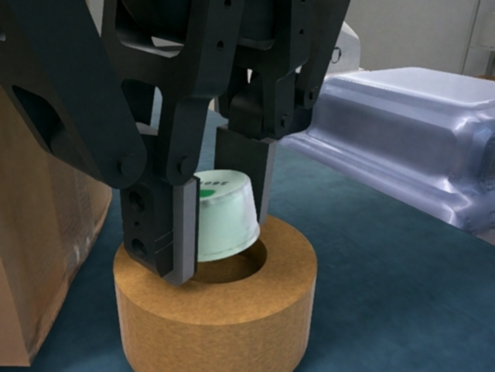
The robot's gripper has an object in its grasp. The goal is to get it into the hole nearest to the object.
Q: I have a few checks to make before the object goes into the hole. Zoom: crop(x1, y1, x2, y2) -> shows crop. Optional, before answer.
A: crop(100, 160, 300, 360)
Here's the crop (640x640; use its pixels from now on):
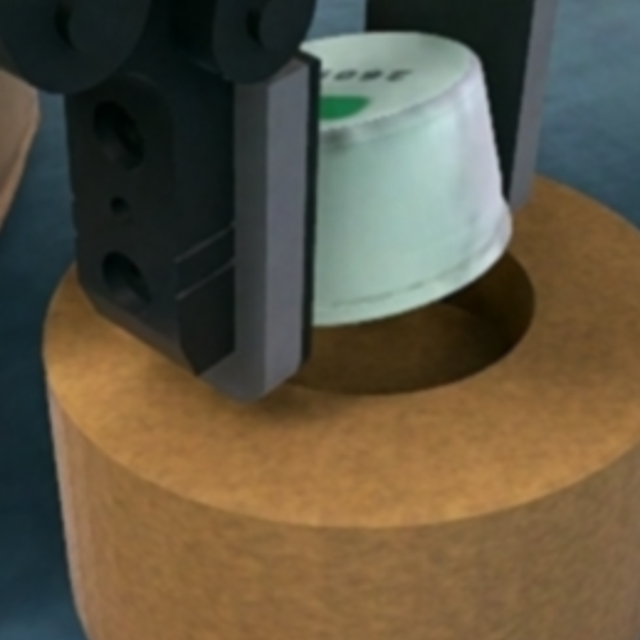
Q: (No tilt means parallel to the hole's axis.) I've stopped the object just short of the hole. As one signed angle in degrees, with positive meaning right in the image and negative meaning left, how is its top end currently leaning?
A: -9.4°
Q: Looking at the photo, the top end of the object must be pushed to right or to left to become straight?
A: right
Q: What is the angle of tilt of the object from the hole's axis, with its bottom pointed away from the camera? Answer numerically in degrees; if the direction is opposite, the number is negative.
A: -6.0
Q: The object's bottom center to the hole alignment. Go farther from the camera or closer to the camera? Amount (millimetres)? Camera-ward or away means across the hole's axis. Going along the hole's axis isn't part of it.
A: farther, 2 mm
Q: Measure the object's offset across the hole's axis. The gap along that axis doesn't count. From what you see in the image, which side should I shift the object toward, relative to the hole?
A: The right
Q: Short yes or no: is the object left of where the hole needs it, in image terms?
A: Yes
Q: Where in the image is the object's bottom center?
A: (360, 249)
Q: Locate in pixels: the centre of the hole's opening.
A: (374, 294)
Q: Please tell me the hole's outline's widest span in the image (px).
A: 324 px
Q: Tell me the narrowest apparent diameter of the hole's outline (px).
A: 182 px
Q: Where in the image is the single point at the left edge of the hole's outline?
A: (212, 295)
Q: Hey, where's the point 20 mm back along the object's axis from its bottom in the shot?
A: (329, 80)
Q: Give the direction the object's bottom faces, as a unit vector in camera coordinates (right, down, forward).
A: [0.14, 0.93, 0.33]
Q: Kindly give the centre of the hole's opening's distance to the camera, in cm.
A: 15.5 cm
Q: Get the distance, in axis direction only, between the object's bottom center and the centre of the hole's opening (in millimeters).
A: 7 mm
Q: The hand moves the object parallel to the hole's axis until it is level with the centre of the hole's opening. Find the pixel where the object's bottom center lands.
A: (360, 302)
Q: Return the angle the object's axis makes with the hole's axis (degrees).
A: 11.1°
